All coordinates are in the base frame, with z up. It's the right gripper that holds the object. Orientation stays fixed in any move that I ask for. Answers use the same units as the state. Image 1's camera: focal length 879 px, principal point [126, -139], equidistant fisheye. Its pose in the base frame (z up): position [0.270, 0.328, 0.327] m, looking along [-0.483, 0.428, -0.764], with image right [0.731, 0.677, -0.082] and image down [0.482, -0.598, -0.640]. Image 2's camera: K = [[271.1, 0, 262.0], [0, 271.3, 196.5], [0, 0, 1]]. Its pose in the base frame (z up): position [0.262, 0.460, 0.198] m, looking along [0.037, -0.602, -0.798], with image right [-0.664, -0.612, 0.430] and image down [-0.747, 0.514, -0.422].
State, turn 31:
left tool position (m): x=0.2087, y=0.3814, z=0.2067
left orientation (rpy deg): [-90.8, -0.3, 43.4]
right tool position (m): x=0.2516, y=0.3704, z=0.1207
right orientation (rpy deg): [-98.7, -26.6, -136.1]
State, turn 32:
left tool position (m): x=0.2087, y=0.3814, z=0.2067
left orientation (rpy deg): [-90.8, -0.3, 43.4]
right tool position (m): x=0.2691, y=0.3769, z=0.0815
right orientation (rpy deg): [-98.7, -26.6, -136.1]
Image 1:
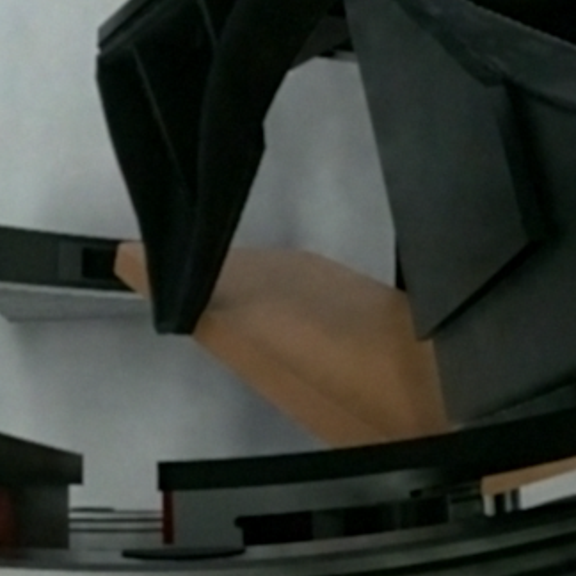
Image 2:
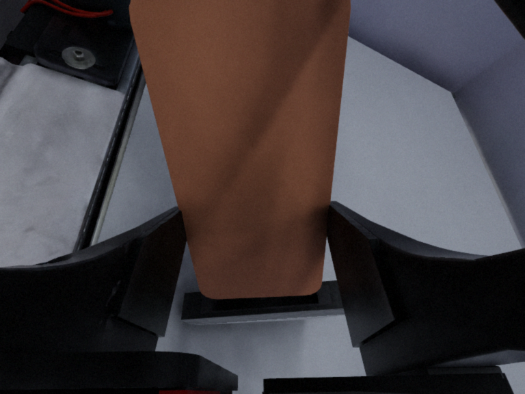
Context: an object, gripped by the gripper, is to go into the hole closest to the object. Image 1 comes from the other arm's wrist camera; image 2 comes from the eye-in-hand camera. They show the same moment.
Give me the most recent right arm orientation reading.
[-98.7, -26.6, -136.1]
